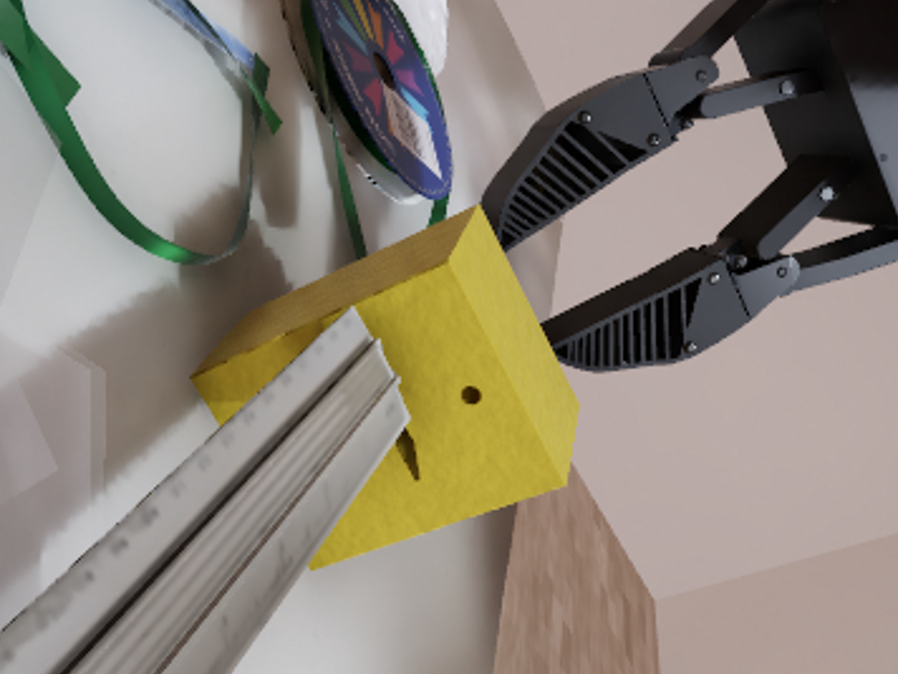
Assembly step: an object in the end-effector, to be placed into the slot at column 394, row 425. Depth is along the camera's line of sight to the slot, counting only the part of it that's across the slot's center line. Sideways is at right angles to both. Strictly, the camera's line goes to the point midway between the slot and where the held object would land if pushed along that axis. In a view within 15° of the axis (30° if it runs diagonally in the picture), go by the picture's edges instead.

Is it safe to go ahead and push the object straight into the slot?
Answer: Not yet. Swing the object's rear end 5.0° right, pivoting on its leading end. Shift the object 9.5 mm right and 18.1 mm away from the camera. Then slide it straight in.
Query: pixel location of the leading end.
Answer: [384, 361]
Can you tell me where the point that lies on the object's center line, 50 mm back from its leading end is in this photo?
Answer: [313, 445]
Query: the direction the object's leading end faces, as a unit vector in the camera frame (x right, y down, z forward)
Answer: [0.30, -0.39, 0.87]
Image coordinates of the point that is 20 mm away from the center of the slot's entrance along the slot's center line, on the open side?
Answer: [375, 463]
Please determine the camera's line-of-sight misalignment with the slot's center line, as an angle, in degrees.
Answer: 30.7°
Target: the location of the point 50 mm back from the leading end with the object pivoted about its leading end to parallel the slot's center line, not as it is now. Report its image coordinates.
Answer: [328, 461]
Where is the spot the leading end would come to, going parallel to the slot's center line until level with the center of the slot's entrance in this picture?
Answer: [389, 352]
